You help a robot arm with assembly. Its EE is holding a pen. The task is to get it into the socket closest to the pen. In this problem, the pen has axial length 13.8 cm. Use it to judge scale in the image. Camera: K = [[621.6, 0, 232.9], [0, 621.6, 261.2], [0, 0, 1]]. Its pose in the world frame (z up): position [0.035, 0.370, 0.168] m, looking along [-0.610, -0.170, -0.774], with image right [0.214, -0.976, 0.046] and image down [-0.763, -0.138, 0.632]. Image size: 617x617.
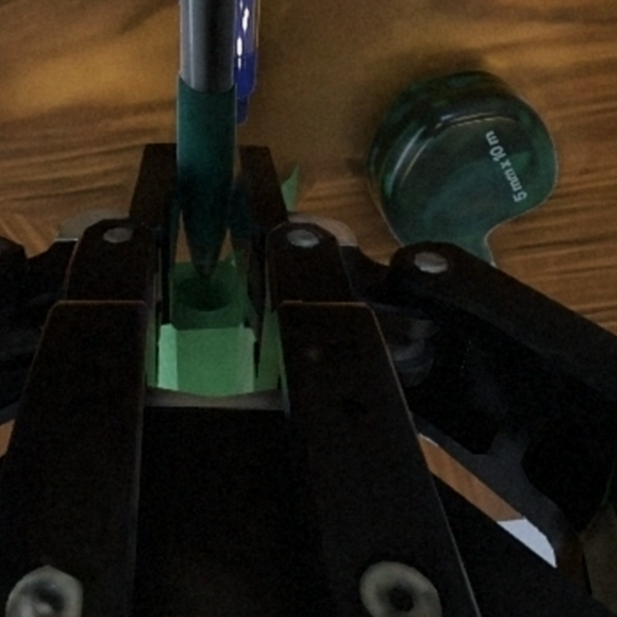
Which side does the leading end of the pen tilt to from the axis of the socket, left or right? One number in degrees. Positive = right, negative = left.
-0.8
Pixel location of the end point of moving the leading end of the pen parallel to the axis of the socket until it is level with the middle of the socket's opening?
[204, 280]
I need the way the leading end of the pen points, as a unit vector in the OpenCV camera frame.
[-0.05, 0.69, 0.72]
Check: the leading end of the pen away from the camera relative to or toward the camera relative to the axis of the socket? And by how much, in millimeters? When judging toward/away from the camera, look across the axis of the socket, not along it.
away, 5 mm
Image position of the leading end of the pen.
[204, 275]
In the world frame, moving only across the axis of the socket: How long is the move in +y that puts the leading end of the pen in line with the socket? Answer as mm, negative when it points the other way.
0
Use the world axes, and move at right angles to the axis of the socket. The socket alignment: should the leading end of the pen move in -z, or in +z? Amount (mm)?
+z, 5 mm
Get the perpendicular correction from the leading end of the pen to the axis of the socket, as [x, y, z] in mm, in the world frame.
[0.0, 0.1, 4.6]
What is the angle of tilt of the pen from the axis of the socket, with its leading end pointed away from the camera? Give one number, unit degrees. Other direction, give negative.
7.0
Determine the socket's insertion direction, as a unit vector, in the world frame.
[-0.98, -0.18, 0.00]
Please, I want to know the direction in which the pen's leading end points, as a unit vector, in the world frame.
[-0.98, -0.17, -0.12]
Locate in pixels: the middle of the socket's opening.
[203, 293]
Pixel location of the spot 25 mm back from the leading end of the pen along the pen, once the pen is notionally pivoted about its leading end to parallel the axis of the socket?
[204, 186]
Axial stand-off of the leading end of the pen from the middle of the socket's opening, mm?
1 mm
